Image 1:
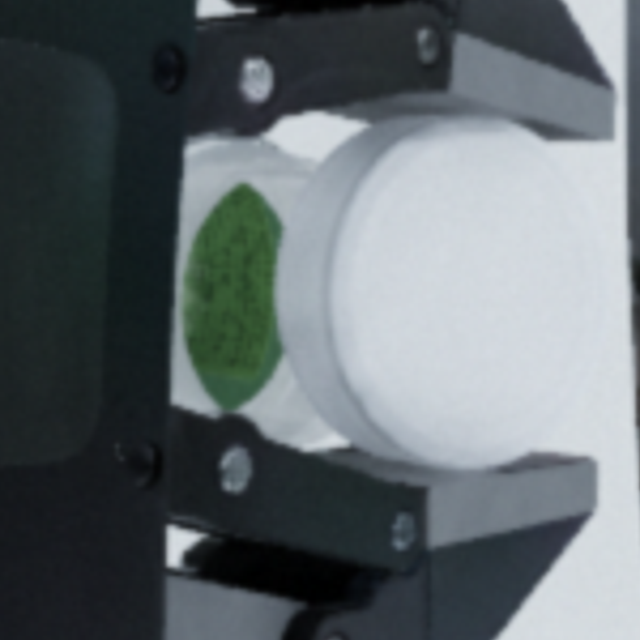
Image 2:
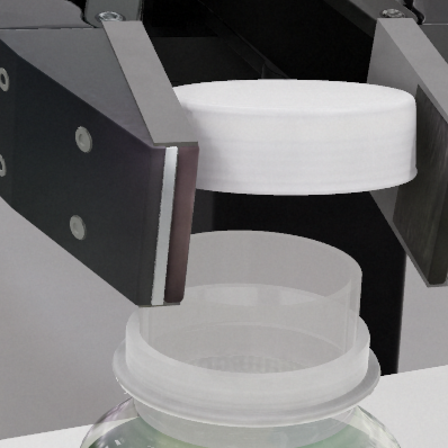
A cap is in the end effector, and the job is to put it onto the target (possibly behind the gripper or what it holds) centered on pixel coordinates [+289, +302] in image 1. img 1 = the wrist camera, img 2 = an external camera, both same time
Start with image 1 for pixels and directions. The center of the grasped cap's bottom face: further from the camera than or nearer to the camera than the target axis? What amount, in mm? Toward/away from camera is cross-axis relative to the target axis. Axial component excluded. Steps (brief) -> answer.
Image 1: leading end at [424, 289], target at [289, 302]
Image 2: leading end at [286, 172], target at [251, 267]
Let g be the gap along the axis, d the offset away from image 1's camera, and s the offset downward in image 1
s ≈ -2.8 mm
In image 1 it looks 15.6 mm out along the axis: 0.58 g + 0.81 d + 0.01 s = 15.6
In image 2 it looks 14.6 mm out along the axis: 0.93 g - 0.34 d - 0.1 s = 14.6
Solving: g = 17.8 mm, d = 6.6 mm
Answer: Further, 6.6 mm

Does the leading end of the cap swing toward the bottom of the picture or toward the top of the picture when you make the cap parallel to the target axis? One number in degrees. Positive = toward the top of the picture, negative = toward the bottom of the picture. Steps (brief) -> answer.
Leading end at [424, 289]
10 mm back along its center line: [472, 292]
If it were straight, that would be at [482, 293]
The difference has a component of 0.0 px toward the top of the picture
At about 9.24 px/mm, that's 0.0 / 9.24 = 0.0 mm
Its back end leans asin(0.0 / 10) = 0° that way
Answer: 0

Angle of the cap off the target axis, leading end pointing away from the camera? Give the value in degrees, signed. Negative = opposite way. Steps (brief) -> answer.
Leading end at [424, 289]
10 mm back along its center line: [472, 292]
If it were straight, that would be at [482, 293]
The difference has a component of 9.6 px nearer to the camera
At about 6.51 px/mm, that's 9.6 / 6.51 = 1.5 mm
Its back end leans asin(1.5 / 10) = 9° that way, so its leading end points further from the camera
Answer: 9
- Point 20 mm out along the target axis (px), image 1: [392, 312]
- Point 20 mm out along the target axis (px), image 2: [256, 145]
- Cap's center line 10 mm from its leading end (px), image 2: [286, 105]
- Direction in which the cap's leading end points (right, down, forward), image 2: [-0.01, 0.98, 0.20]
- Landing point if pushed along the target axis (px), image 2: [280, 281]
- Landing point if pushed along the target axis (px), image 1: [332, 282]
